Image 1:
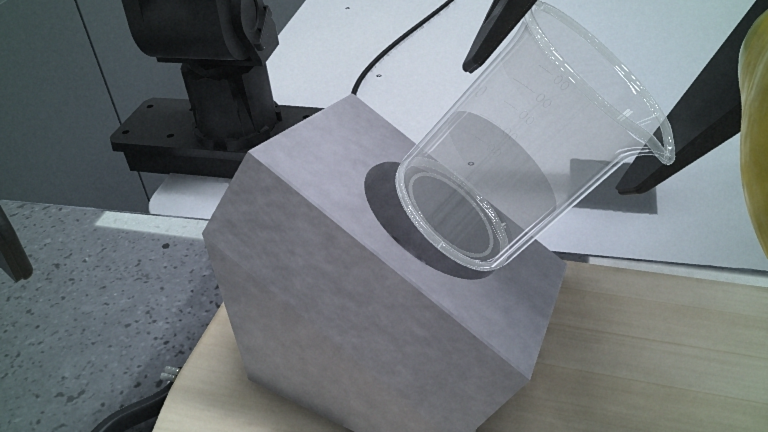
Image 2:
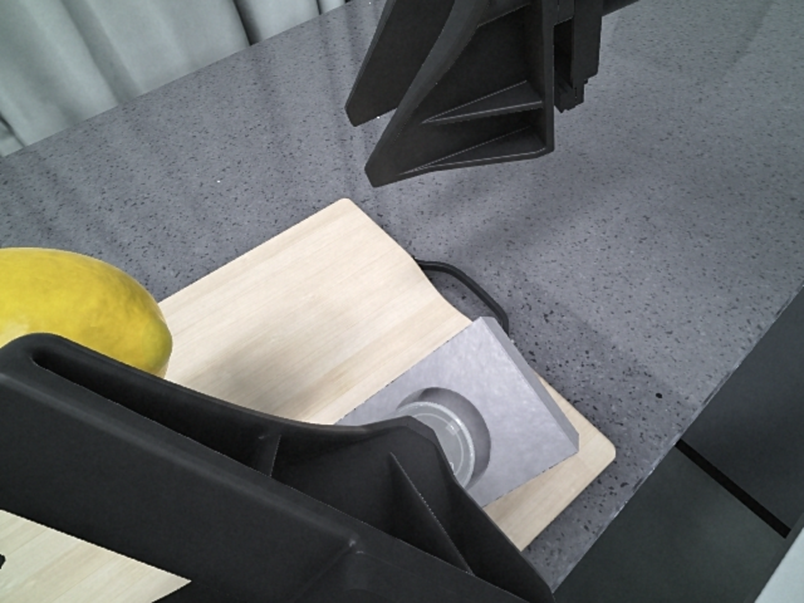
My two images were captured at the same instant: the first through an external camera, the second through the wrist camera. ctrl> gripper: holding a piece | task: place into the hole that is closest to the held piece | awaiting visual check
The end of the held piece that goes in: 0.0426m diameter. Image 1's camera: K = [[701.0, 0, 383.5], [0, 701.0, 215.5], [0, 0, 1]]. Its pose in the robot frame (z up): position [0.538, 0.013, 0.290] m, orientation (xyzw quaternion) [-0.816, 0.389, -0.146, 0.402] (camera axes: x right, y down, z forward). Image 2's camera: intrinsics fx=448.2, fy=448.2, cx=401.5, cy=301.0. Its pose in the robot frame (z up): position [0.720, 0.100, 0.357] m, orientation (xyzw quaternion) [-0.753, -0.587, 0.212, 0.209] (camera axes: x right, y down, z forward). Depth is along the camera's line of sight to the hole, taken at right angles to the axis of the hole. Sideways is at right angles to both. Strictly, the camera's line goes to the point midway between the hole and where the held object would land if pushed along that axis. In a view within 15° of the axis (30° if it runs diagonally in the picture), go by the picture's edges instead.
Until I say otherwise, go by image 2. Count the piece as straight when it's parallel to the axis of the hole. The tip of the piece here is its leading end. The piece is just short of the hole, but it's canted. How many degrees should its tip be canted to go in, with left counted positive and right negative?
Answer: +4°
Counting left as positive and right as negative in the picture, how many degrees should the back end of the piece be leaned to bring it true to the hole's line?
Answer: -4°
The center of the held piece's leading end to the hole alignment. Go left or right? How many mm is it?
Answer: Right, 2.4 mm
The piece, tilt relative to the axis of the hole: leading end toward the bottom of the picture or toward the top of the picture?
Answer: Up
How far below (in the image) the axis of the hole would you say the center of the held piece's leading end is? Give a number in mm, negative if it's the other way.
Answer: 2.5
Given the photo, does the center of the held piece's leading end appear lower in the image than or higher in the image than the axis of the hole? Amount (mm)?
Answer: Lower, 2.5 mm
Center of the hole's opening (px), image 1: (433, 217)
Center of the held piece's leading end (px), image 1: (449, 215)
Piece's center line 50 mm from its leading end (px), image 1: (573, 94)
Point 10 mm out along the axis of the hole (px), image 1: (452, 193)
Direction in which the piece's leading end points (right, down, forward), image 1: [-0.59, 0.62, 0.52]
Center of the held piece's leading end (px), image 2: (429, 448)
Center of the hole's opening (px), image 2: (437, 441)
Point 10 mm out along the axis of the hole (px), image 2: (430, 446)
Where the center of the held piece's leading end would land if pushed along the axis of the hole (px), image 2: (432, 446)
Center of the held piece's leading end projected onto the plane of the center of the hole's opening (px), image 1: (443, 223)
